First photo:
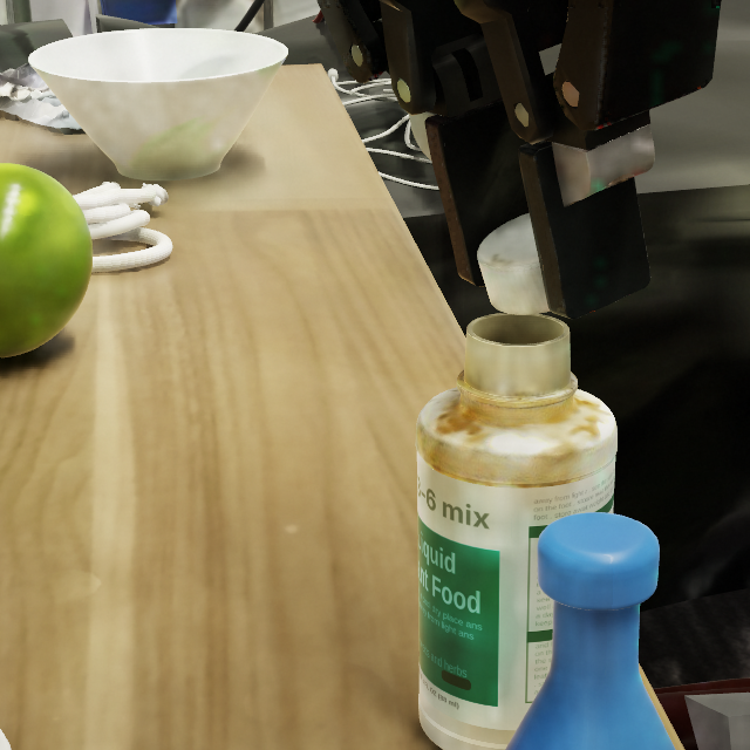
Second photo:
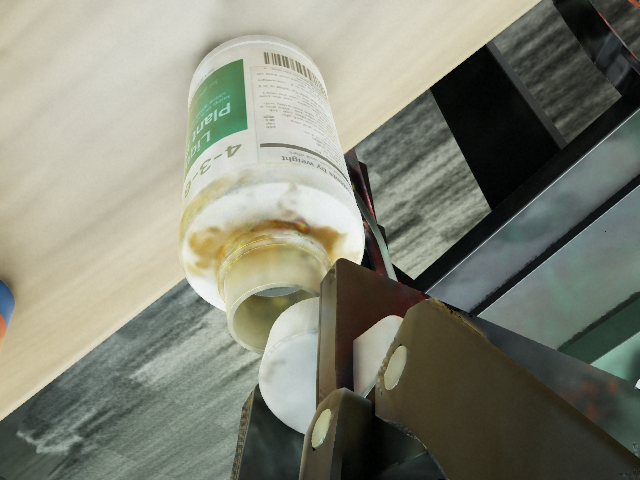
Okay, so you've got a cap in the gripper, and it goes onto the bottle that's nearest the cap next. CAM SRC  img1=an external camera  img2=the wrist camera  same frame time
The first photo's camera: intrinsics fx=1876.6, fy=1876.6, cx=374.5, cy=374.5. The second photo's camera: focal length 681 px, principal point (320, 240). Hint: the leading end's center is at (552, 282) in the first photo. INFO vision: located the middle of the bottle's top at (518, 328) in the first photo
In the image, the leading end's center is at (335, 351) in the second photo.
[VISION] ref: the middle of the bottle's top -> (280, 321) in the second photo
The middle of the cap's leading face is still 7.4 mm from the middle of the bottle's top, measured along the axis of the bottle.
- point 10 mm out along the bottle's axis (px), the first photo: (518, 282)
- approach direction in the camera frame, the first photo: [0.02, 0.94, 0.35]
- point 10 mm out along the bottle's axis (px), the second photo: (283, 359)
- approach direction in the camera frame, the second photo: [-0.12, -0.64, 0.76]
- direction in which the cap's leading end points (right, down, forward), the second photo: [0.15, -0.48, 0.87]
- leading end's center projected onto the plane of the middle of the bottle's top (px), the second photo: (330, 324)
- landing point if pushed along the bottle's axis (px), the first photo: (551, 316)
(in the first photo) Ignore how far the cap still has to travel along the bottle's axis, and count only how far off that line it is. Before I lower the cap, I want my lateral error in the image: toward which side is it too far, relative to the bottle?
The right.
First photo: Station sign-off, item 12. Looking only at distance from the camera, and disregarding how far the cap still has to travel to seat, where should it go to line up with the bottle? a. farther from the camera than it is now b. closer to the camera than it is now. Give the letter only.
b
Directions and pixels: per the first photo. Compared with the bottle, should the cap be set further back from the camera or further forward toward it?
Further forward
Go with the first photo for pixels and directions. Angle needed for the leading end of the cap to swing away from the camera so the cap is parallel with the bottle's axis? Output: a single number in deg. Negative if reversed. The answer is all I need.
-8.6
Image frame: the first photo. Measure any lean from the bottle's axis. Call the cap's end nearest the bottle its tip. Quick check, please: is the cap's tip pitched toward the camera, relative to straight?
No
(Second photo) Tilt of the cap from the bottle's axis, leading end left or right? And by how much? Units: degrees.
14.4° right
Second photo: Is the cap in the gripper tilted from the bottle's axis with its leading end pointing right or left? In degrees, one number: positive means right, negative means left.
14.4
